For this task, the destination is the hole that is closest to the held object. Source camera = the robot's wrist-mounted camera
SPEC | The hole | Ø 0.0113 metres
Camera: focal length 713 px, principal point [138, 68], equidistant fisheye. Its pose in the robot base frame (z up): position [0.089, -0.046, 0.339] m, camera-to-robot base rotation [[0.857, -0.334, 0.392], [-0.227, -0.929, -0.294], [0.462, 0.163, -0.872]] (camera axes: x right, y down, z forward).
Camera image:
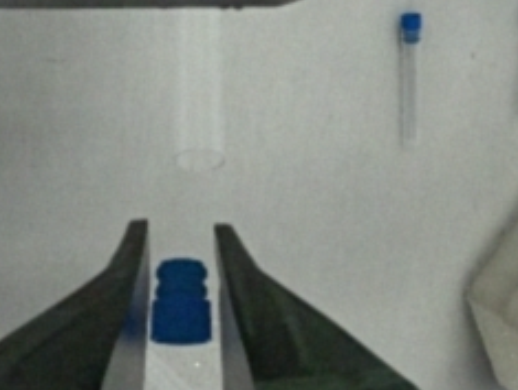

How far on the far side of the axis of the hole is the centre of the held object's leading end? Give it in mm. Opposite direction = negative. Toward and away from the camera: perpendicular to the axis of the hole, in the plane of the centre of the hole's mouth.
-4.6

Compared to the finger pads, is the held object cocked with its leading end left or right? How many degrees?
right, 1°

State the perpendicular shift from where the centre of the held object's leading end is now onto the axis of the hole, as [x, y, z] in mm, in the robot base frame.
[4.1, -4.2, -0.8]

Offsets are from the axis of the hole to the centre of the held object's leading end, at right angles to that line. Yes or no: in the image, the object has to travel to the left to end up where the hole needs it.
No

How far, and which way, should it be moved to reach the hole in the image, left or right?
3.8 mm right

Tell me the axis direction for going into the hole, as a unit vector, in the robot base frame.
[0.52, 0.62, -0.59]

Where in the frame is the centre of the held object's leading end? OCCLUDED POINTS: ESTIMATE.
[181, 263]

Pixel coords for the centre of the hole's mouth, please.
[199, 160]

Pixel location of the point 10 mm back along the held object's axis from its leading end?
[181, 309]

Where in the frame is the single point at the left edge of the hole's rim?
[175, 160]

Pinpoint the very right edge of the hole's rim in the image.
[223, 160]

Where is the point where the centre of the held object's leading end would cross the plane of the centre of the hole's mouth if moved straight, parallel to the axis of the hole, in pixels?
[182, 152]
